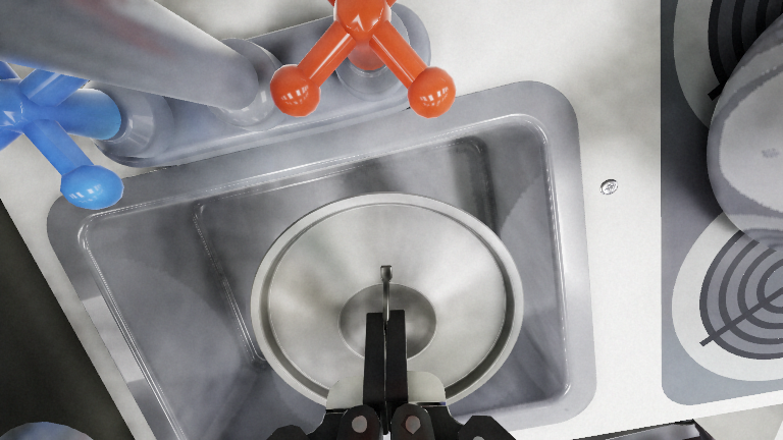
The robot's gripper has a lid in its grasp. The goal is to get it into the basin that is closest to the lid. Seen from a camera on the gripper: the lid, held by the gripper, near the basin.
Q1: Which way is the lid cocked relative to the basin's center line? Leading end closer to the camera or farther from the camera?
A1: Closer
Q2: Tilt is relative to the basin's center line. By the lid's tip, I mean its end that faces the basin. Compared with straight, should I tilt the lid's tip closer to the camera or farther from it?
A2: Farther from the camera.
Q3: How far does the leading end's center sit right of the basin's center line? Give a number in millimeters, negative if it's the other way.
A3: 22.8
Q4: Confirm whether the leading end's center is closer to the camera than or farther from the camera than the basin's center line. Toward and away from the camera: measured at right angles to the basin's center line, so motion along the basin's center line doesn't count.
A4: Closer
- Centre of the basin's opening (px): (340, 318)
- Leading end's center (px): (388, 311)
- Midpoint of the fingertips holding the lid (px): (386, 326)
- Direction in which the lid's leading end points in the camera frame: [-0.02, -0.35, 0.94]
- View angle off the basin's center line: 34°
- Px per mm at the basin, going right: 1.9
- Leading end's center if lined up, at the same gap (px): (336, 331)
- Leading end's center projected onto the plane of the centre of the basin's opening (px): (388, 299)
